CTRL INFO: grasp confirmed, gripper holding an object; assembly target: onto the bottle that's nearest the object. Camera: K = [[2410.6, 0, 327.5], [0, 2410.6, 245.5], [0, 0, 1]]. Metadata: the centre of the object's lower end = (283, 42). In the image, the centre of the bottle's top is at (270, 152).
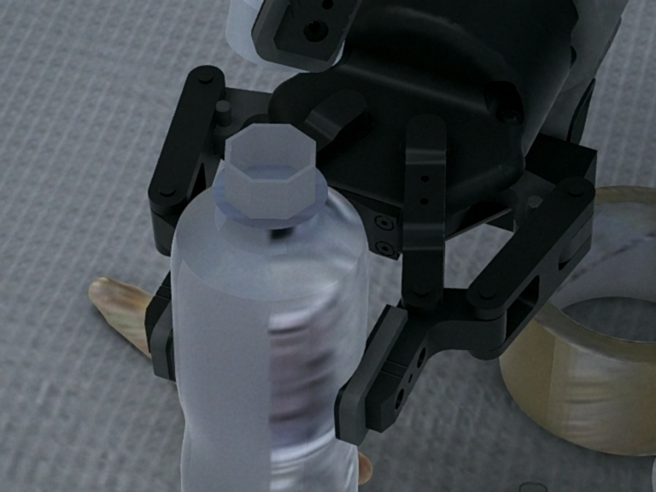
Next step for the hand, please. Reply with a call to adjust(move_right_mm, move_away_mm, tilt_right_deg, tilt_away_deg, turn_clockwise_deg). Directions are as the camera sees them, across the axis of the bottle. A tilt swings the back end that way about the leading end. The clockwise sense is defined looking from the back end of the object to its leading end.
adjust(-3.4, -14.0, -9, -9, 0)

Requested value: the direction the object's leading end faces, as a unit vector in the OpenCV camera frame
[-0.17, 0.82, 0.54]

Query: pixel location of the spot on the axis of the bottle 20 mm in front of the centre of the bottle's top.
(270, 94)

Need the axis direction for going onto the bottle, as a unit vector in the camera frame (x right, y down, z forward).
[-0.02, 0.74, 0.68]

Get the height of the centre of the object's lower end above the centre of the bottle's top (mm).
26

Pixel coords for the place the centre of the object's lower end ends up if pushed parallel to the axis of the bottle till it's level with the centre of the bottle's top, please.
(283, 119)

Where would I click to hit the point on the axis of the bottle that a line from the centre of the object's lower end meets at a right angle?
(270, 75)
